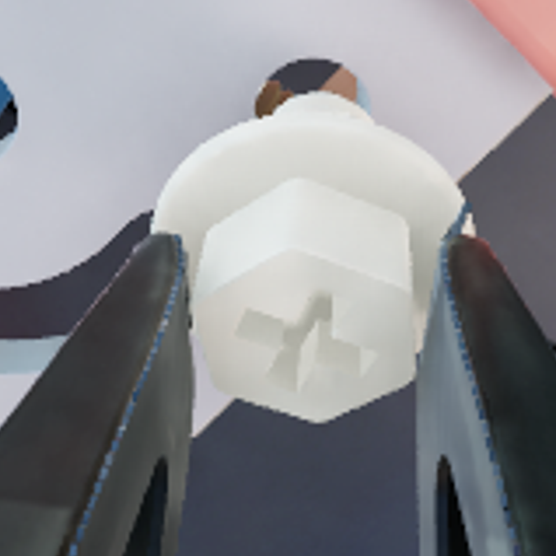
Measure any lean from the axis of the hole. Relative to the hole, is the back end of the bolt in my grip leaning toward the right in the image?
No
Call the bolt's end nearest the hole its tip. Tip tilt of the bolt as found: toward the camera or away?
As found, the tip is tilted 6° toward the camera.
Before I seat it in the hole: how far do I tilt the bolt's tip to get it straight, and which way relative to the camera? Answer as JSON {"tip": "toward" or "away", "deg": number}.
{"tip": "away", "deg": 6}
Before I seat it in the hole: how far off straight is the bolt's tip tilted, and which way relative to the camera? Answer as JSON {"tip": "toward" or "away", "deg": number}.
{"tip": "toward", "deg": 6}
